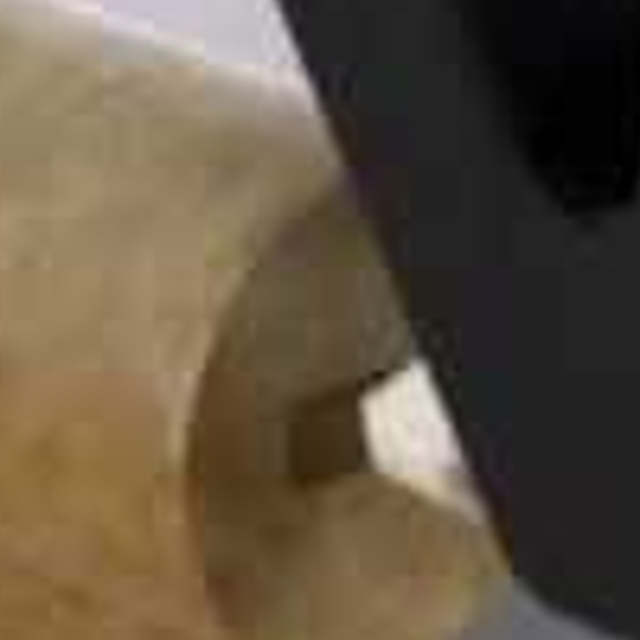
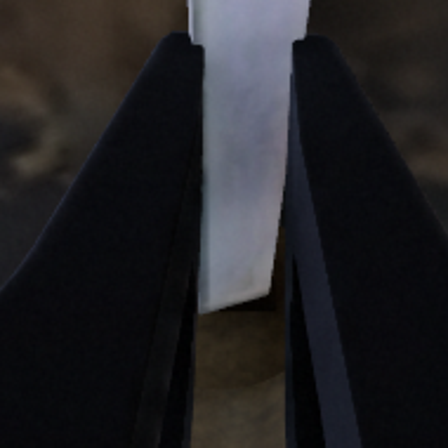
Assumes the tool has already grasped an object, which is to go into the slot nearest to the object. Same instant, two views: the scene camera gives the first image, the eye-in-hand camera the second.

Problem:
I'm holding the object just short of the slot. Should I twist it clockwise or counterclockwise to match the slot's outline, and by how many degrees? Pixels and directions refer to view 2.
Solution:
Clockwise, 11.8 degrees.
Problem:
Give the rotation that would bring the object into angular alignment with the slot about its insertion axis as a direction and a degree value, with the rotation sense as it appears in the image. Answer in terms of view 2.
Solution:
clockwise 11.8 deg
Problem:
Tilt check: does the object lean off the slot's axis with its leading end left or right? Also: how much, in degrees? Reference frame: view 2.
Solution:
Left, 3.2°
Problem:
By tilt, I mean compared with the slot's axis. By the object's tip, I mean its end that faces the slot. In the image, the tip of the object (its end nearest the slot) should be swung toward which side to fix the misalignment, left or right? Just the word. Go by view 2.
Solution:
right
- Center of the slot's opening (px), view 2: (225, 295)
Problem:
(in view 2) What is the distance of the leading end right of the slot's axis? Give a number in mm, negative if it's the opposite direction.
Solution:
0.4
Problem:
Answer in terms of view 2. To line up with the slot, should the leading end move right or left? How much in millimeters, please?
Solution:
Left, 0.4 mm
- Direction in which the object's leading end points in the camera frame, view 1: [-0.58, -0.29, 0.76]
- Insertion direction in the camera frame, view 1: [-0.63, -0.30, 0.72]
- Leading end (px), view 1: (415, 385)
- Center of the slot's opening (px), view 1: (390, 415)
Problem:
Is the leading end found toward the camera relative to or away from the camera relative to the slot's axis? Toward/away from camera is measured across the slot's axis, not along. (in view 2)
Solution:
Toward
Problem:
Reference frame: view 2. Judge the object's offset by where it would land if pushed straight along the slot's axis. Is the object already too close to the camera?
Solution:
Yes
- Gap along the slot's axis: 1.7 mm
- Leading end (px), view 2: (231, 297)
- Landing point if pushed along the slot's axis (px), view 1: (377, 370)
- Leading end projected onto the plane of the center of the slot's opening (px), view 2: (231, 312)
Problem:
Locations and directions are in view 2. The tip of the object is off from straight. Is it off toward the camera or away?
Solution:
away
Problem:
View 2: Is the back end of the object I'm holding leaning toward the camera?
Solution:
Yes.
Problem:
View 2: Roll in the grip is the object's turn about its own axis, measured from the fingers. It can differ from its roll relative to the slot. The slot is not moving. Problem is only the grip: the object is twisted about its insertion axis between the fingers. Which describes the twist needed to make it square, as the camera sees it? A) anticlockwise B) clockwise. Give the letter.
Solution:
B
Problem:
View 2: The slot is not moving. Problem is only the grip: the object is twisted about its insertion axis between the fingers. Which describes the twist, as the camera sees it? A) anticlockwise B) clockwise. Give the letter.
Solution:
A
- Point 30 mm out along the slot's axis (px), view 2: (218, 6)
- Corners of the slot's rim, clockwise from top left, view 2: (176, 279), (276, 279), (276, 311), (173, 311)
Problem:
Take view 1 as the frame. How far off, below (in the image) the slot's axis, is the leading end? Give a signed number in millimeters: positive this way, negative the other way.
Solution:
-1.1
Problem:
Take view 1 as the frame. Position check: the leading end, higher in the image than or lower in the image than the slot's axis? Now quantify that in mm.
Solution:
Higher, 1.1 mm
